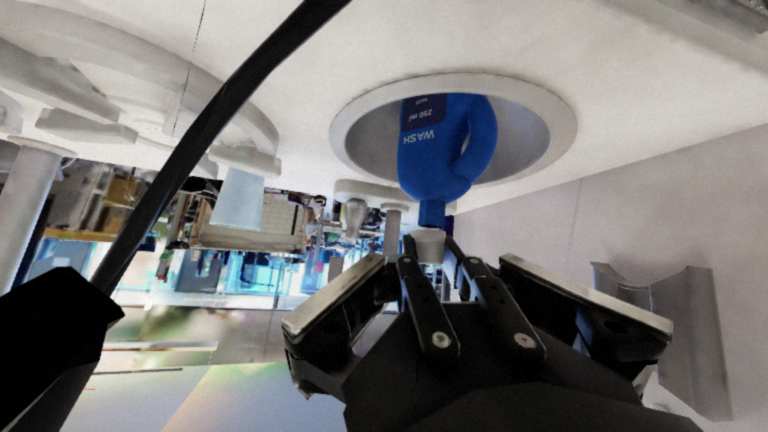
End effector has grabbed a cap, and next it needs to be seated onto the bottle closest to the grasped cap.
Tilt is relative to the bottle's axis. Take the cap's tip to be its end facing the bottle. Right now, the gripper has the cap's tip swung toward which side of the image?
Left
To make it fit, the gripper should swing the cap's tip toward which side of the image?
Right
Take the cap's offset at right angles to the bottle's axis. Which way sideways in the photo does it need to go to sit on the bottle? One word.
right
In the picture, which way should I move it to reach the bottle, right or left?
right
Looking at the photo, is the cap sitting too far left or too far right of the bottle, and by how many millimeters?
Too far left, 2.1 mm
